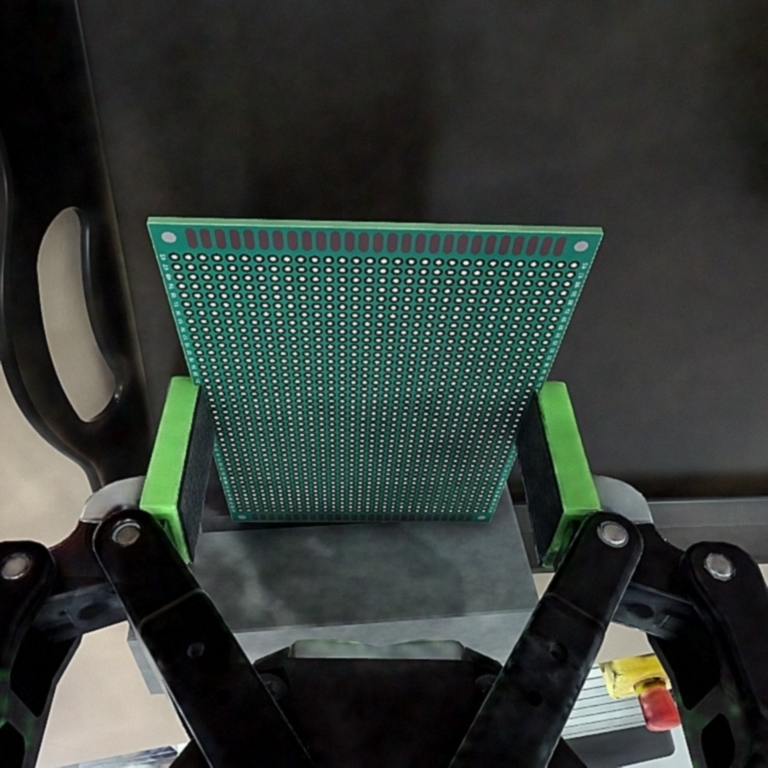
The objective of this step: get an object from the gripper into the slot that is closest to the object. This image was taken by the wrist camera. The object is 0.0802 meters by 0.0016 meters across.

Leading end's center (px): (362, 519)
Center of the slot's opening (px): (334, 517)
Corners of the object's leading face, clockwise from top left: (233, 517), (489, 517), (489, 522), (233, 521)
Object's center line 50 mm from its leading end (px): (367, 435)
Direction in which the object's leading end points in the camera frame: [-0.05, 0.59, 0.81]
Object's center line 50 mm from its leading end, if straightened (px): (367, 410)
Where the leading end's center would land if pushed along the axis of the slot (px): (362, 523)
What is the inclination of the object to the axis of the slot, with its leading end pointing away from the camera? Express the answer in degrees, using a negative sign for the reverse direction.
10
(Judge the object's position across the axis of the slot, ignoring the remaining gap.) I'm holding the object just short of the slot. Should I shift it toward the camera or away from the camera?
I should shift it away from the camera.
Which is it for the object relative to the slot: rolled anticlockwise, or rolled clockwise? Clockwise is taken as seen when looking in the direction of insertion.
Clockwise
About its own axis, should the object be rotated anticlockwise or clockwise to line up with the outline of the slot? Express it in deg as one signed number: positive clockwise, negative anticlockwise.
-4
